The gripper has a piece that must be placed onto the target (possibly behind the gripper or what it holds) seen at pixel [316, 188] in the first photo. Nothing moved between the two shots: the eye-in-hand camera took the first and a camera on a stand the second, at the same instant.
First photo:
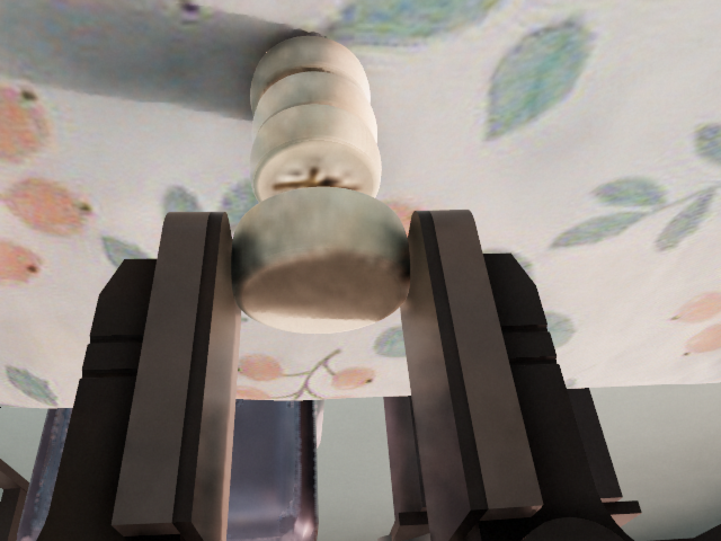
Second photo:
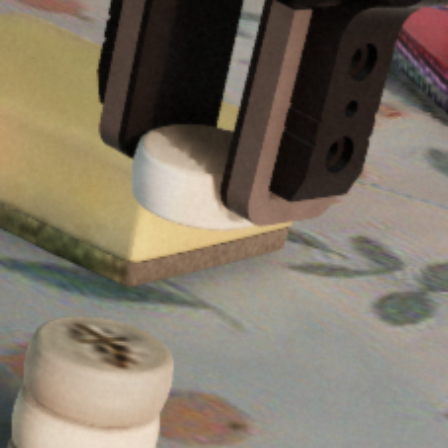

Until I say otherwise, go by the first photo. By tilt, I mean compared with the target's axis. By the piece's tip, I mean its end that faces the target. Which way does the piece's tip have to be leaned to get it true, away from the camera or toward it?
Away

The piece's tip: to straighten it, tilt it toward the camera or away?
Away, by 5°.

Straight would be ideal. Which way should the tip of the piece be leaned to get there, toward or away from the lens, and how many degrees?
Away from the lens, 5°

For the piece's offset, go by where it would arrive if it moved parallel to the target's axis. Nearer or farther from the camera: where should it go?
farther

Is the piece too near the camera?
Yes
